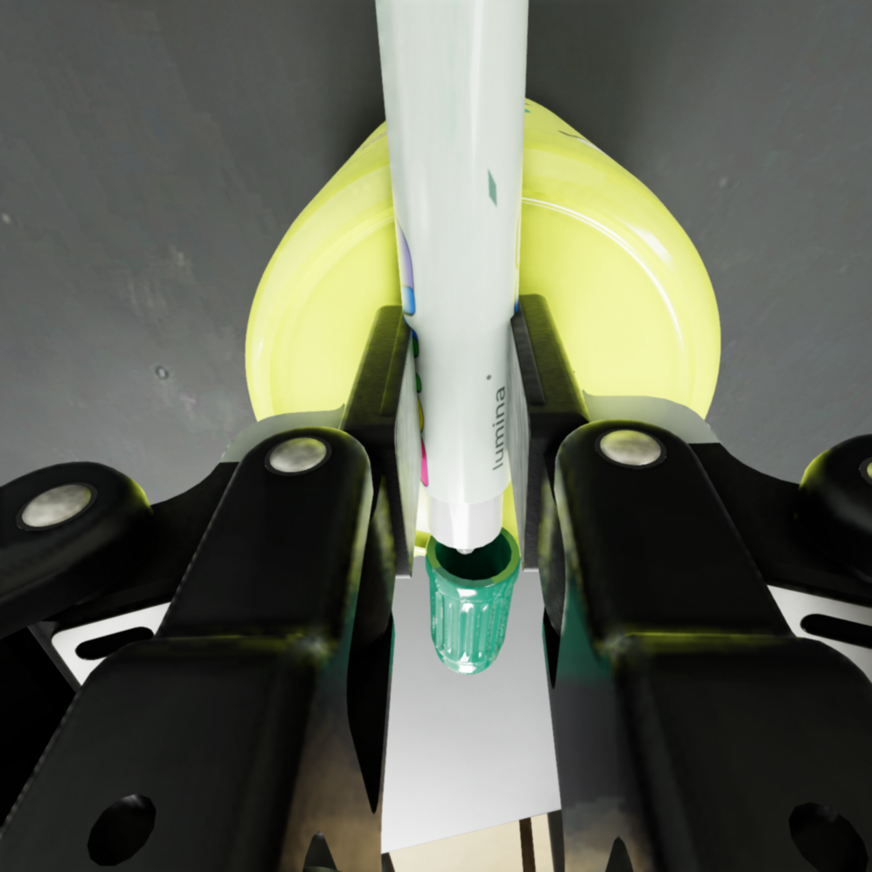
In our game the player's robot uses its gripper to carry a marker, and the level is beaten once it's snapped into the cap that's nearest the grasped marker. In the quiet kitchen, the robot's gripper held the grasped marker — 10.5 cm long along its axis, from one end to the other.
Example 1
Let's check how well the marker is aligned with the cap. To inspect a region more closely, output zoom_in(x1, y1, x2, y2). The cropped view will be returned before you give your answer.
zoom_in(330, 280, 690, 640)
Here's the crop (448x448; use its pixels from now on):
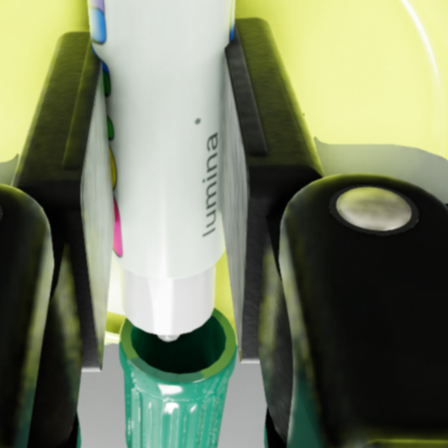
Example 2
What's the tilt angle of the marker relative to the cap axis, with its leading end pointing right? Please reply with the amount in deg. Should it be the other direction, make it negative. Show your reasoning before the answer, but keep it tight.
Leading end at [168, 337]
50 mm back along its center line: [159, 25]
If it were straight, that would be at [185, 25]
The difference has a component of 25.5 px left
At about 8.9 px/mm, that's 25.5 / 8.9 = 2.9 mm
Its tail end leans asin(2.9 / 50) = 3° that way, so its leading end points right
Answer: 3
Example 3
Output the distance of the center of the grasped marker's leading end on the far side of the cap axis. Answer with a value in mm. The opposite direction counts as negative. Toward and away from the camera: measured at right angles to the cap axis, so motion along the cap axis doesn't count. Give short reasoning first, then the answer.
Leading end at [168, 337], cap at [178, 336]
Gap along the axis ≈ 1.5 mm
Pushed straight in, it lands at [168, 344]
Its miss has a component of 8.3 px closer to the camera
Scale that way ≈ 4.79 px/mm
Offset = 8.3 / 4.79 = 1.7 mm
Answer: -1.7
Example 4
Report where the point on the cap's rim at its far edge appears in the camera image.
[179, 303]
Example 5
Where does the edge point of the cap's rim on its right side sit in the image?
[226, 340]
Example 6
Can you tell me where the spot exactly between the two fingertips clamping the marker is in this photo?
[164, 100]
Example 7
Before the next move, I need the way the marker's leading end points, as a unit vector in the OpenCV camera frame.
[0.05, 0.82, 0.57]
